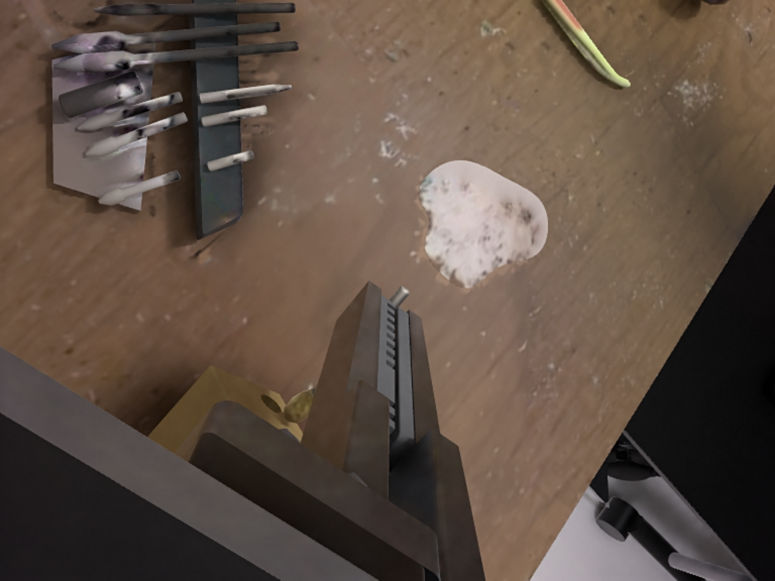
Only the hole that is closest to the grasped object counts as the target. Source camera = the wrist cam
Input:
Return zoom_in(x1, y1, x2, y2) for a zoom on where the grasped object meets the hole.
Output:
zoom_in(220, 360, 330, 470)
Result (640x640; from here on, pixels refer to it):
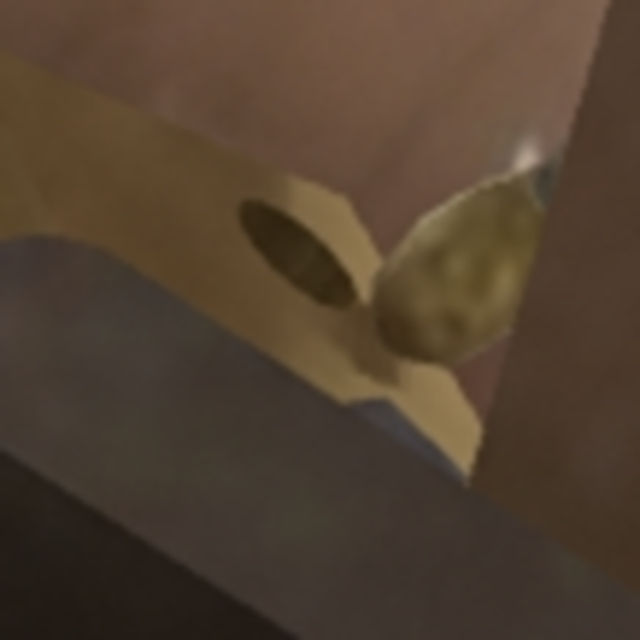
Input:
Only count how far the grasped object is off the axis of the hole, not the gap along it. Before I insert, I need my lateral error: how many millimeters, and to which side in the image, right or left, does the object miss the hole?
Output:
5.8 mm, right
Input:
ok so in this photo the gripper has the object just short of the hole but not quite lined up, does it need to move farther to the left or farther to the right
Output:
farther to the left
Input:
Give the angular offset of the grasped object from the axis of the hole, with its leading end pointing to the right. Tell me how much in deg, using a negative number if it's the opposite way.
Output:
1.8
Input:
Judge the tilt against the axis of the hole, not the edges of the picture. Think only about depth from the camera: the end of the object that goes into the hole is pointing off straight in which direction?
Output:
Away from the camera
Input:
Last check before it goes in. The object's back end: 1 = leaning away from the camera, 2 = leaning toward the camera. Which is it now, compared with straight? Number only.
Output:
2
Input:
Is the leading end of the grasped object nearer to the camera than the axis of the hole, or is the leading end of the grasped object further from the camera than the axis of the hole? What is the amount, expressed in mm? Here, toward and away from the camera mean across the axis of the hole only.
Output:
nearer, 3.6 mm
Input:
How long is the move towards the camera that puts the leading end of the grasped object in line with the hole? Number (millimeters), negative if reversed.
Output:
-3.6
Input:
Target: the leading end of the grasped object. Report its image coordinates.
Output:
(402, 344)
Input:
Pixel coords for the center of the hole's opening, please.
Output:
(298, 254)
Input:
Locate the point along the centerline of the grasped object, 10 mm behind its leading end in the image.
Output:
(537, 186)
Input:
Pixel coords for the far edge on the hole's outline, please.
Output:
(317, 236)
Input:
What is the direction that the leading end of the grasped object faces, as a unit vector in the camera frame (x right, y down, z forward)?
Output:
[-0.60, 0.71, 0.35]
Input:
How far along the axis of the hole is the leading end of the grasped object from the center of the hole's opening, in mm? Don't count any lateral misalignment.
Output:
1.4 mm
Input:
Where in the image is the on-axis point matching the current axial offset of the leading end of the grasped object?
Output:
(320, 230)
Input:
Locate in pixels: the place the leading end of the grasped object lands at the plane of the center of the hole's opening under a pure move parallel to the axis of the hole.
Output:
(380, 369)
